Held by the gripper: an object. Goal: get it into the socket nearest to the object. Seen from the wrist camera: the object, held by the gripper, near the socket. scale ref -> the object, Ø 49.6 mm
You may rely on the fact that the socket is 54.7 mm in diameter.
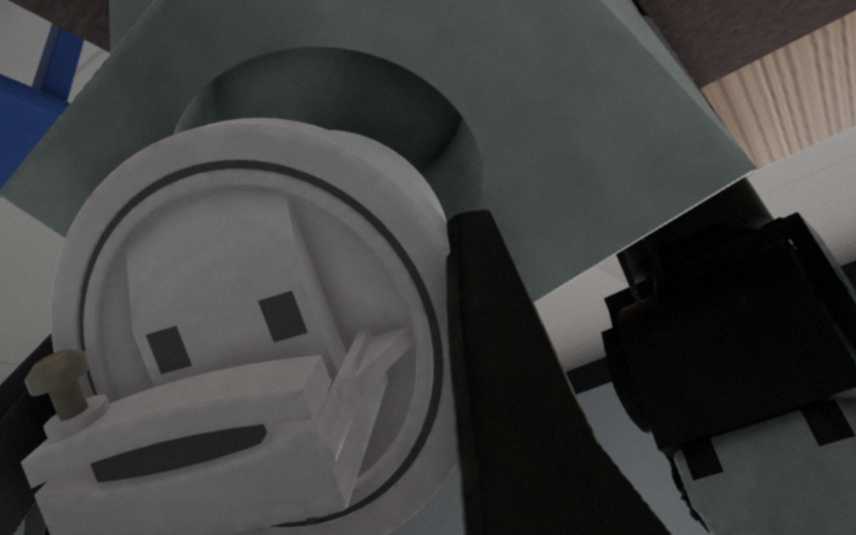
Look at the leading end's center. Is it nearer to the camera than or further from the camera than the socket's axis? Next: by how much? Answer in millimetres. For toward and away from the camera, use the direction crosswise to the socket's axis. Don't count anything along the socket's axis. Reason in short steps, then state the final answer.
Leading end at [329, 249], socket at [323, 191]
Gap along the axis ≈ 10.9 mm
Pushed straight in, it lands at [335, 208]
Its miss has a component of 14.9 px further from the camera
Scale that way ≈ 4.55 px/mm
Offset = 14.9 / 4.55 = 3.3 mm
Final answer: further, 3.3 mm

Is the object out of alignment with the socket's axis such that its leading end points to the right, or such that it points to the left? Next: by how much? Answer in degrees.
right, 12 degrees

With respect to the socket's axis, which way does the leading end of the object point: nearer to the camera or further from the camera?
further

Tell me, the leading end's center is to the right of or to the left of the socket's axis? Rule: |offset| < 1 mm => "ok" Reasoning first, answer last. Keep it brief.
Leading end at [329, 249], socket at [323, 191]
Gap along the axis ≈ 10.9 mm
Pushed straight in, it lands at [335, 208]
Its miss has a component of 13.8 px to the right
Scale that way ≈ 5.73 px/mm
Offset = 13.8 / 5.73 = 2.4 mm
Final answer: right
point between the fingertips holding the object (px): [276, 295]
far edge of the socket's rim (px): [308, 302]
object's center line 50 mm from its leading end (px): [205, 403]
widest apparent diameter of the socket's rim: 318 px
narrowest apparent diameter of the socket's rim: 255 px
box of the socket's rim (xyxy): [169, 46, 483, 304]
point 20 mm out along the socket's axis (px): [311, 271]
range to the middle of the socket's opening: 12.0 cm
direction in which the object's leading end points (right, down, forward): [0.24, -0.13, 0.96]
